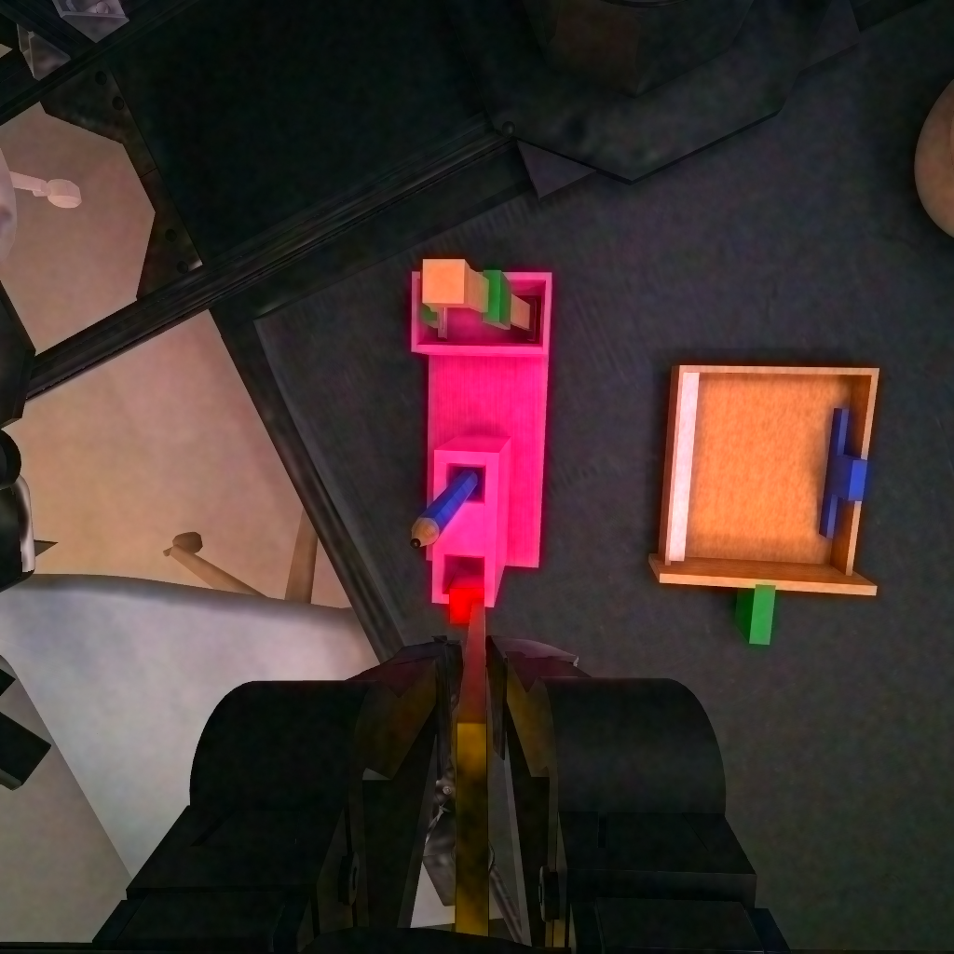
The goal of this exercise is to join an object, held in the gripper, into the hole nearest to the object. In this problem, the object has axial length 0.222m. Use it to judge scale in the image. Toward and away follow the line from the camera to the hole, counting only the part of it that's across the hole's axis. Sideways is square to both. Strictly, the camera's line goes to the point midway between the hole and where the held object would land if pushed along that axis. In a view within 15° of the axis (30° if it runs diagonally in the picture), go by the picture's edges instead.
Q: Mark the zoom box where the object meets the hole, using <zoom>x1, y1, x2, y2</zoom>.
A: <zoom>420, 530, 550, 660</zoom>
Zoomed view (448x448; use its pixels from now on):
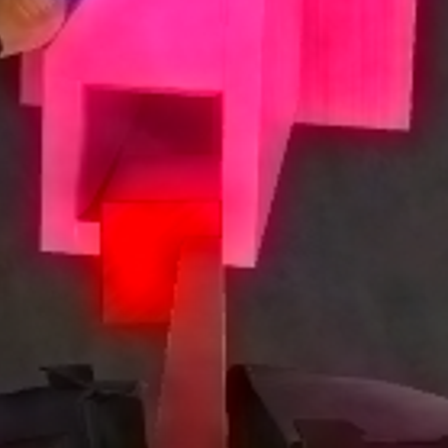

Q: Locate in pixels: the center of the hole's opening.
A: (149, 155)

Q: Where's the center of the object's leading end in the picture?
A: (172, 205)

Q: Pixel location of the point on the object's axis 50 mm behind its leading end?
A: (163, 250)

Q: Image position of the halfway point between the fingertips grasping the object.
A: (191, 428)

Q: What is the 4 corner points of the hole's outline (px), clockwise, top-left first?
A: (80, 83), (221, 92), (217, 228), (78, 218)

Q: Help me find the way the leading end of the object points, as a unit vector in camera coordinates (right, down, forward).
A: [0.01, 0.08, 1.00]

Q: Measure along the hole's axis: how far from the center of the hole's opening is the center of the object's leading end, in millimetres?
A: 5.6 mm

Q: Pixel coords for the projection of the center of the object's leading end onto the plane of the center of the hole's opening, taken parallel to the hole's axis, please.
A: (177, 192)

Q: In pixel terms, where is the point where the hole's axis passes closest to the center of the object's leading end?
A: (143, 168)

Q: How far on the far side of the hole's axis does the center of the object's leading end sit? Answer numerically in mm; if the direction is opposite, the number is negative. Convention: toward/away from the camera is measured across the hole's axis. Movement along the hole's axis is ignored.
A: 3.6

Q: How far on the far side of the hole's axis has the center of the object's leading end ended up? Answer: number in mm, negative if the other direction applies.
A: 3.6

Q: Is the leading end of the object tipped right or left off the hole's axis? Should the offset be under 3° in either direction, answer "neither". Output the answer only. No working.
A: neither

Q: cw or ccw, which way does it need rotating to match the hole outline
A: cw

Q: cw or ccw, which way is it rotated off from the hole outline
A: ccw

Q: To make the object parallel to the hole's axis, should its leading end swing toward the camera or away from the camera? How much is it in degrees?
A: toward, 16°

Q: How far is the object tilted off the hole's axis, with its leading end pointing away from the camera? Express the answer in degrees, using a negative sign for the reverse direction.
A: 16
